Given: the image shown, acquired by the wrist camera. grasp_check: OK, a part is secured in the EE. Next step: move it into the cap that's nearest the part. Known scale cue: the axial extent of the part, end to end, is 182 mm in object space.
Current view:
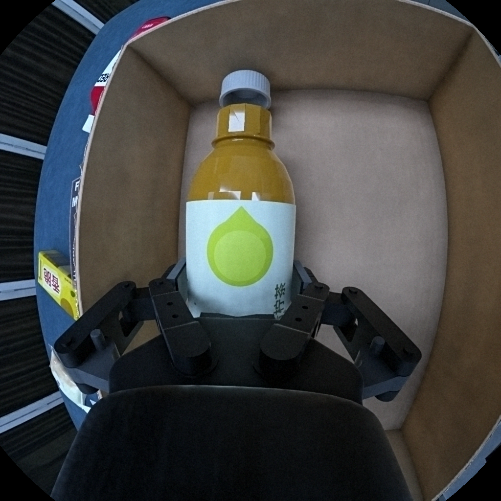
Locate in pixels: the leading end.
[244, 115]
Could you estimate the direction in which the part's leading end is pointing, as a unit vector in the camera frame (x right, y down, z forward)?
[0.03, -0.99, -0.15]
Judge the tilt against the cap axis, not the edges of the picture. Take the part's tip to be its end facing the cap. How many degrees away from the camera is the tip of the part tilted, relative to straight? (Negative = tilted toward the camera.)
-7°
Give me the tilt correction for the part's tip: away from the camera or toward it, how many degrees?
Away from the camera, 7°
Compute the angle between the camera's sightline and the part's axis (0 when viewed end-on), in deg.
64°
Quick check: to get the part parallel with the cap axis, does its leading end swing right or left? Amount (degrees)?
0°
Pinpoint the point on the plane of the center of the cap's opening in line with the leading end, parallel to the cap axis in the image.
[246, 84]
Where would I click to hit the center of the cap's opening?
[245, 103]
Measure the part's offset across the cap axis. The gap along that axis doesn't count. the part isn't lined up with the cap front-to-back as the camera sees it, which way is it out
forward, toward the camera
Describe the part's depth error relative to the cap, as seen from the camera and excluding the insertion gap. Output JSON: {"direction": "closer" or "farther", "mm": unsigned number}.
{"direction": "closer", "mm": 24}
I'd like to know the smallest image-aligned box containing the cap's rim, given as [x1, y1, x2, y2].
[222, 89, 268, 115]
